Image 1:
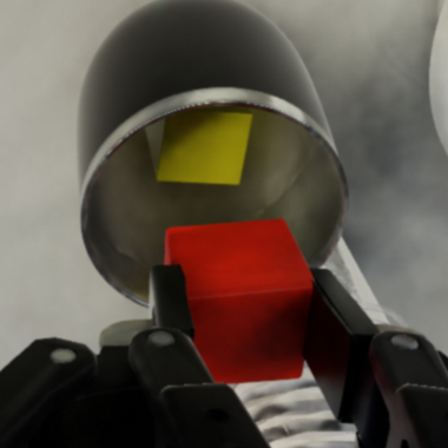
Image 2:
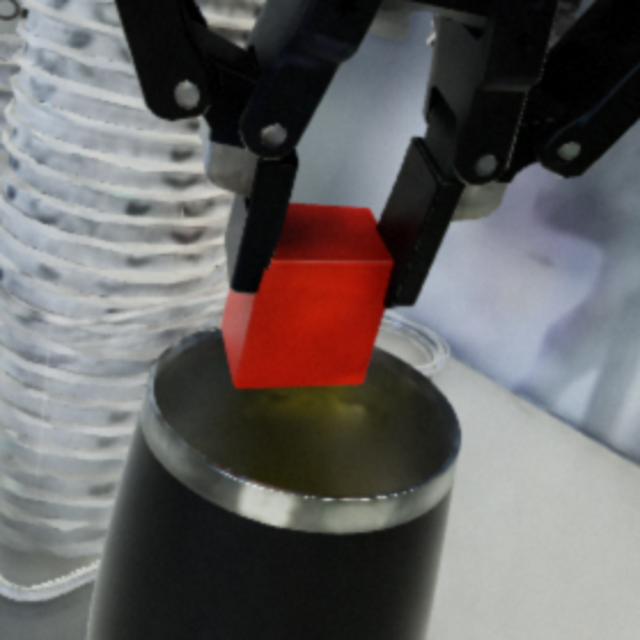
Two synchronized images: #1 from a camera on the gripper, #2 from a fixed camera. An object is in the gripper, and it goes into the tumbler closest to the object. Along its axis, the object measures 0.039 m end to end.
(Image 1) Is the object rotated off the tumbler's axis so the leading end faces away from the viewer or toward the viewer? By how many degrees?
away, 3.1 degrees
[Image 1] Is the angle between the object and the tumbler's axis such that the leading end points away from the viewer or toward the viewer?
away
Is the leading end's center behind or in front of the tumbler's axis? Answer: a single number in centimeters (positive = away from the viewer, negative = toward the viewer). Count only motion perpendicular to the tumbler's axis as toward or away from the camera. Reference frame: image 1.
1.16
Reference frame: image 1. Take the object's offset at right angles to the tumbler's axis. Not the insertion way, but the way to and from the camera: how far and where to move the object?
11.6 mm closer to the camera
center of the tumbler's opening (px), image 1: (214, 222)
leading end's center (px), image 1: (221, 261)
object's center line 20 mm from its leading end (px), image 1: (230, 304)
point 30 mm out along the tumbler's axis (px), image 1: (227, 288)
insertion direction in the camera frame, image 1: [-0.02, -0.58, 0.82]
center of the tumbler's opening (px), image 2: (305, 396)
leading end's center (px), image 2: (289, 355)
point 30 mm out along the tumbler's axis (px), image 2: (329, 286)
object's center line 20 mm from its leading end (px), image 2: (304, 288)
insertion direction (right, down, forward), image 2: [-0.20, 0.96, 0.21]
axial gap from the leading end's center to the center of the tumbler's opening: 0.47 cm
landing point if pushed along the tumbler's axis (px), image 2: (285, 371)
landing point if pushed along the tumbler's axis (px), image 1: (219, 252)
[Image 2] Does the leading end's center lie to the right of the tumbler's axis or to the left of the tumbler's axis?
left
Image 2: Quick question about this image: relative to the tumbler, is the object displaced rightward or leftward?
It's displaced leftward.
